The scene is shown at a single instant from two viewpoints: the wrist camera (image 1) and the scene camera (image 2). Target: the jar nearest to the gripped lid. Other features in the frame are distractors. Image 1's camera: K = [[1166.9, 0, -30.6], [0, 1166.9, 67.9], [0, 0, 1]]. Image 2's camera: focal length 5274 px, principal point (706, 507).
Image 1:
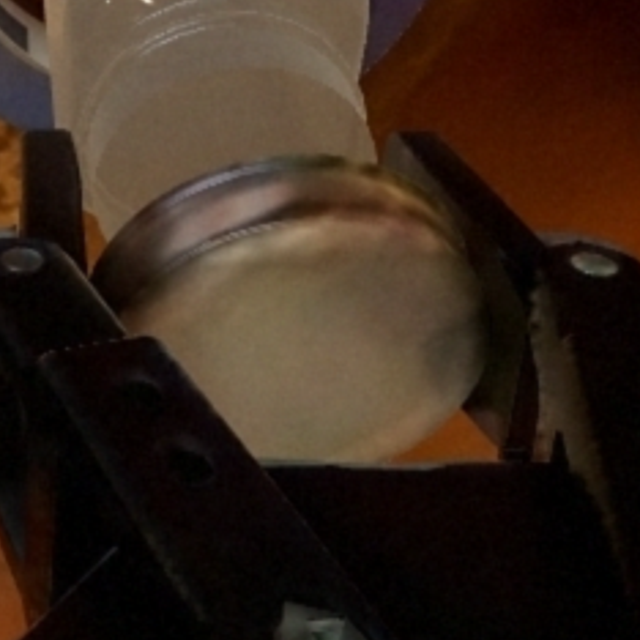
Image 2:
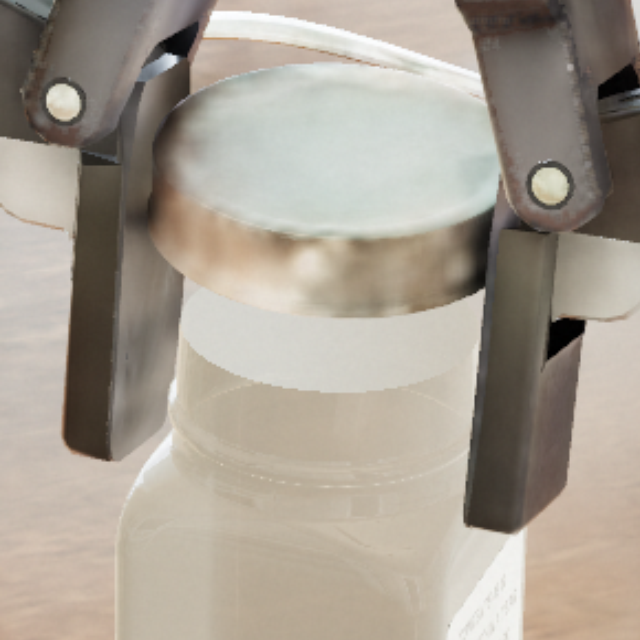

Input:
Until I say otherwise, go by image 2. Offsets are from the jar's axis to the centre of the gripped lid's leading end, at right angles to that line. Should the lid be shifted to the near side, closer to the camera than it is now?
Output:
No
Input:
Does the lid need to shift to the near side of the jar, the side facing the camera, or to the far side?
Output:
far
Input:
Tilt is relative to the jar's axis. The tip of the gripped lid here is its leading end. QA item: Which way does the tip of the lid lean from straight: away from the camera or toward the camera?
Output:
The tip leans 4° away from the camera.
